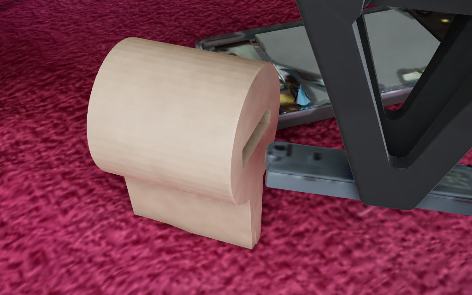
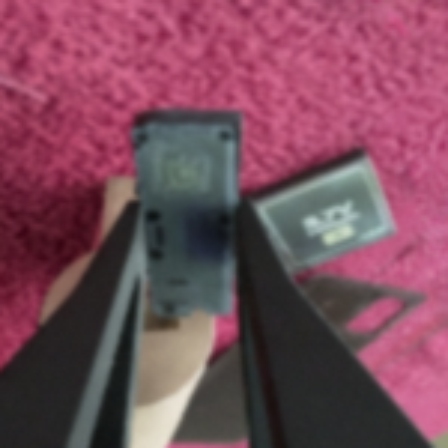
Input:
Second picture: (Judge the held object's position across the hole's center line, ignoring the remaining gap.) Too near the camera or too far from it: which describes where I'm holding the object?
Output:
Too far from it.

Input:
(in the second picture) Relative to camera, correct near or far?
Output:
Near

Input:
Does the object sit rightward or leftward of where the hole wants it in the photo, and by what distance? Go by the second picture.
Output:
Rightward, 14.6 mm

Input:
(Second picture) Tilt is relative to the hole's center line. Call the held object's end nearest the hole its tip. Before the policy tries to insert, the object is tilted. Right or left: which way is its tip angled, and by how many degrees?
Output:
Right, 14 degrees

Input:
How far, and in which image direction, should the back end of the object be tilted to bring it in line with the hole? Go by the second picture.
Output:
14° to the right

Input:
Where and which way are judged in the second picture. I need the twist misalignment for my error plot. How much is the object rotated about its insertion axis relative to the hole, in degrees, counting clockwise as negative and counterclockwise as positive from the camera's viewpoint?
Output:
-14°

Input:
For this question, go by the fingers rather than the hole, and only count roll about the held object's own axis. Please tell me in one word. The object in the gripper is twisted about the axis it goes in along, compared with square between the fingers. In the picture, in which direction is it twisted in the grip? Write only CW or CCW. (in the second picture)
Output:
CW
